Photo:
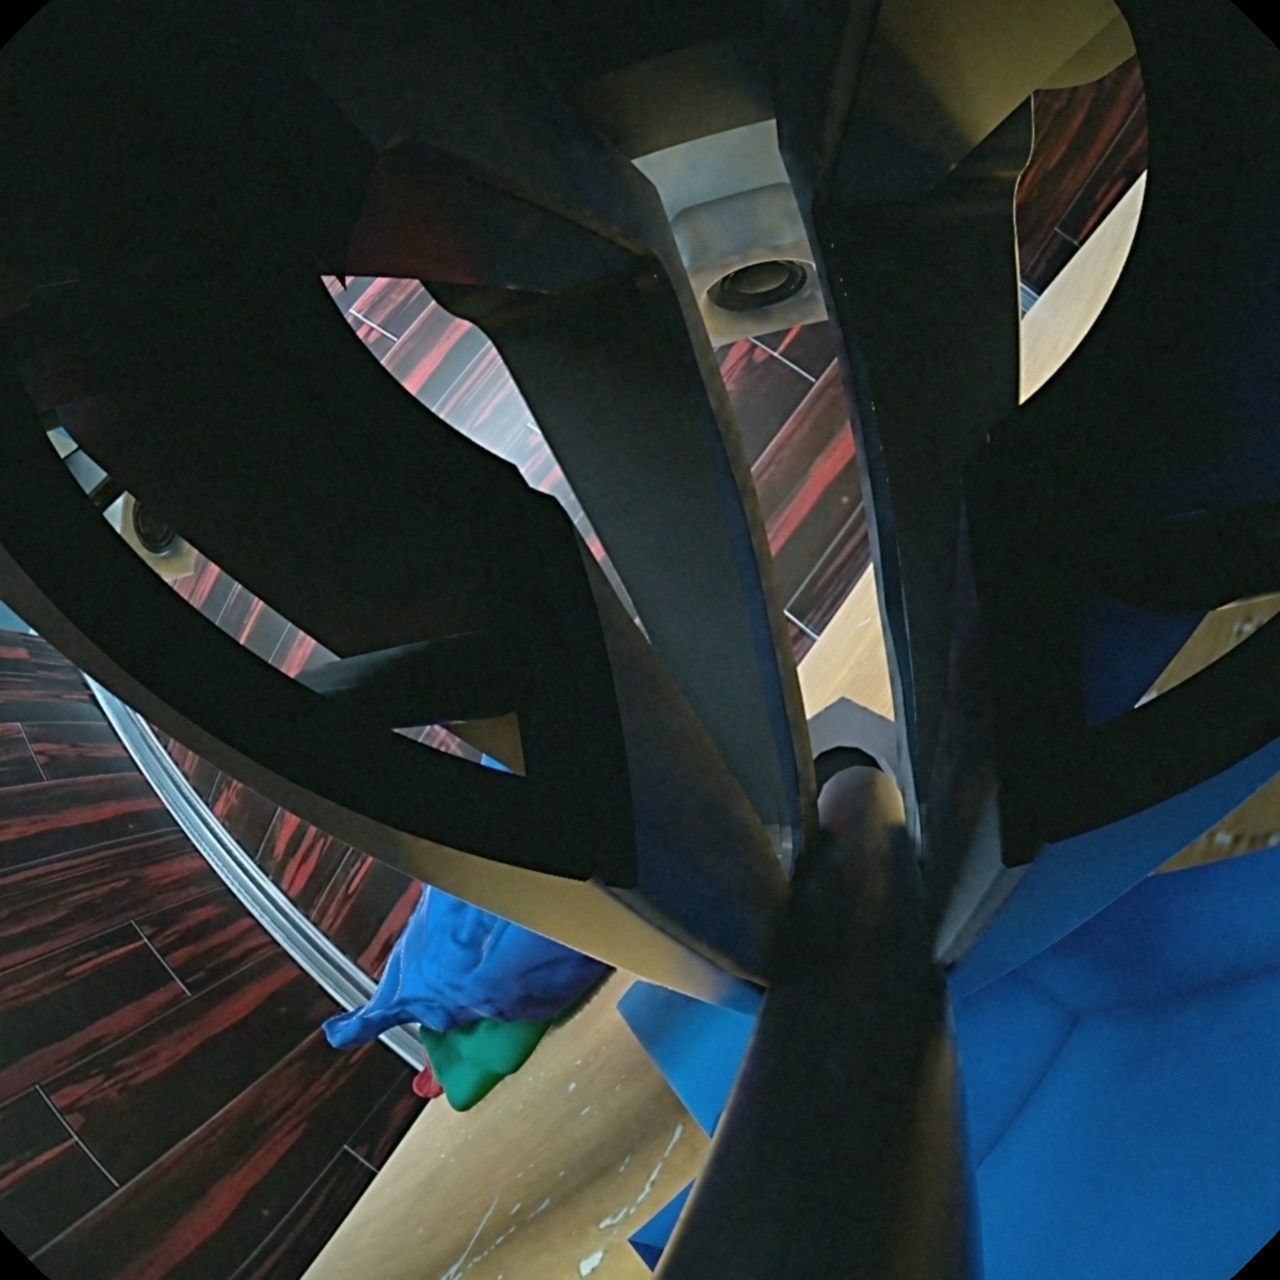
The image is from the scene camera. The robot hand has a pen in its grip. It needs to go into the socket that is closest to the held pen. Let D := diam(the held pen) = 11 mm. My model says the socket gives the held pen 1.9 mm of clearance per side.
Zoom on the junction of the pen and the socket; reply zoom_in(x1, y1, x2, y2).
zoom_in(690, 680, 950, 940)
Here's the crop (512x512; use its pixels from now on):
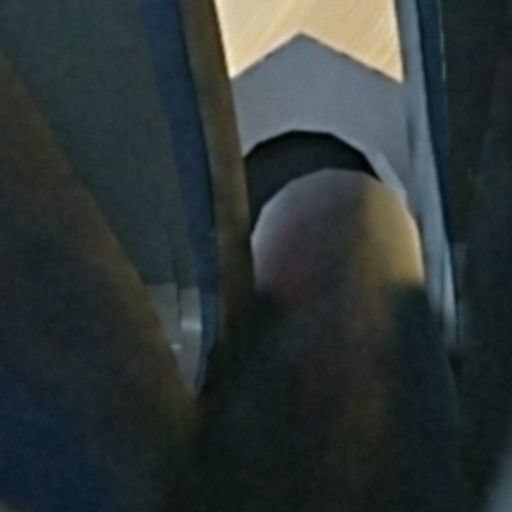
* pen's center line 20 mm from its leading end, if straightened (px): (368, 279)
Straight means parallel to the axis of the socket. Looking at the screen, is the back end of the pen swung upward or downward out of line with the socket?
downward
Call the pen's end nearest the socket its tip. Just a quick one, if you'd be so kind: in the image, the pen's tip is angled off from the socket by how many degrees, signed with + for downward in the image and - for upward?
-10.9°
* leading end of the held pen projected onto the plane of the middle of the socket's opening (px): (323, 236)
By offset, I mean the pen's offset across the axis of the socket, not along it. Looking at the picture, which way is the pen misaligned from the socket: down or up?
Down
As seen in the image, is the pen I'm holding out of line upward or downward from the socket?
downward
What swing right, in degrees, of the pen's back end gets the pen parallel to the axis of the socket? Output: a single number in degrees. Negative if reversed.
4.5
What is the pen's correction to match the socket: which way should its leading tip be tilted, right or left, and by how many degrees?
Left, 4.5 degrees
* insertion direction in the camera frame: [0.27, 0.19, 0.94]
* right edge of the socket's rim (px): (410, 222)
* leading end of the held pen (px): (334, 246)
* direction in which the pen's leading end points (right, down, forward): [0.34, 0.00, 0.94]
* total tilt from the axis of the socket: 11.8 degrees
